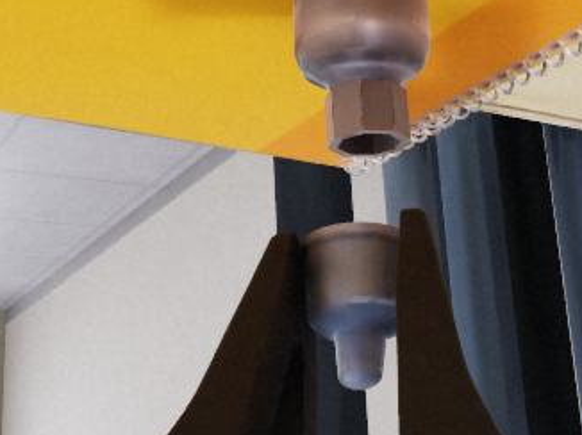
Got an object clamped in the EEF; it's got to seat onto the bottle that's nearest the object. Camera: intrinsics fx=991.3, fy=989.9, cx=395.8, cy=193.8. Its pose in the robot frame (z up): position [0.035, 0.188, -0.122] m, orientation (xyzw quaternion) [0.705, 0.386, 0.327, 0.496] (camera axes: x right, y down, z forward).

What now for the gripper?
Tilt the object's rear end 2 degrees right and 12 degrees farther from the camera, pivoting on its leading end. Move the object 3.0 mm right and 3.3 mm closer to the camera. Then push it straight on.
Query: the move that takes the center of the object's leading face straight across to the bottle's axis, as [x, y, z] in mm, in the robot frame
[-1.4, 4.3, 0.0]
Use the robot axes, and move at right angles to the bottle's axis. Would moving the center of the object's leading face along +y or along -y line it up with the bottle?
+y
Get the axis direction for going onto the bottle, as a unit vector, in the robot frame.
[0.00, 0.00, -1.00]
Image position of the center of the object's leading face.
[356, 245]
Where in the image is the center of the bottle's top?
[369, 144]
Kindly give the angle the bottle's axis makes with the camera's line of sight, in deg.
70 degrees
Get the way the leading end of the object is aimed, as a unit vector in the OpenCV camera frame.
[-0.04, -0.87, 0.49]
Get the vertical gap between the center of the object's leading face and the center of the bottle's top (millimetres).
15.0 mm
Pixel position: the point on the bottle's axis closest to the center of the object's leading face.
[376, 238]
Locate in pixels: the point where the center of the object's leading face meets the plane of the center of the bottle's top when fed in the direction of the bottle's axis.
[350, 153]
